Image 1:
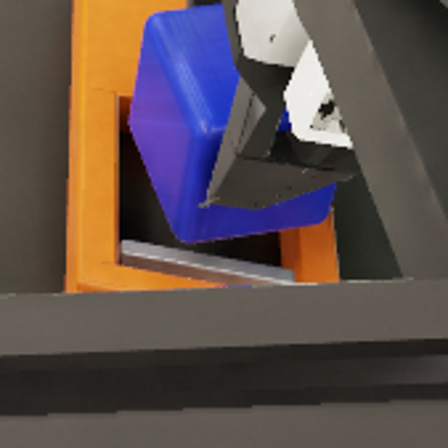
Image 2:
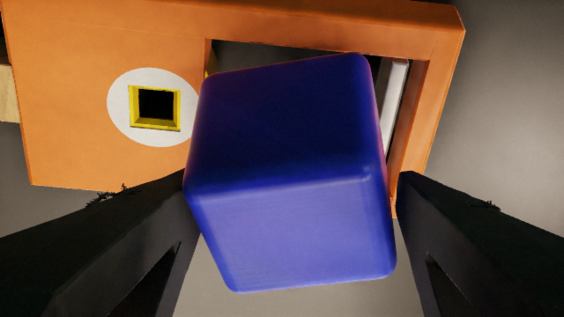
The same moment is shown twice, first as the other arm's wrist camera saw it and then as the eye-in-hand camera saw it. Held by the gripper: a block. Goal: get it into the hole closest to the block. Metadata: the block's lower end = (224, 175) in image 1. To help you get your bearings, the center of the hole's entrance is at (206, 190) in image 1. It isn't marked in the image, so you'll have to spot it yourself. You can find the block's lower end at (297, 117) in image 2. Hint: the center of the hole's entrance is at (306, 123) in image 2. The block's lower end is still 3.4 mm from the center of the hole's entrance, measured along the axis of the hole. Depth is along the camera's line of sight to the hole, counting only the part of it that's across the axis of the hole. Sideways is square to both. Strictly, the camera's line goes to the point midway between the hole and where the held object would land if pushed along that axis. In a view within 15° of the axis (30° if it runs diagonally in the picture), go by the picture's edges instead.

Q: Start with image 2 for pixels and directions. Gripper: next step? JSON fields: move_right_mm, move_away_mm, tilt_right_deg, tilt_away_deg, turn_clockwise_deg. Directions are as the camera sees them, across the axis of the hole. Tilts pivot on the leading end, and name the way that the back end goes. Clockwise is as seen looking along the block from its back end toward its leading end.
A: {"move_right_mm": 2.4, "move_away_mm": 4.2, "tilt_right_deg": 0, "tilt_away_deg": -6, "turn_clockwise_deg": 18}
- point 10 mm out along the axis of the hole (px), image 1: (215, 163)
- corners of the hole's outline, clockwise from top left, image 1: (116, 92), (288, 123), (304, 298), (116, 264)
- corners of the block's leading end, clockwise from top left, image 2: (203, 71), (363, 45), (381, 159), (242, 178)
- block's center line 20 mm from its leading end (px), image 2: (296, 172)
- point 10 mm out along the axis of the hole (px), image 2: (306, 146)
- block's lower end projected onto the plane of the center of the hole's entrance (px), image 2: (297, 110)
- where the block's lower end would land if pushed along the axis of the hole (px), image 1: (221, 185)
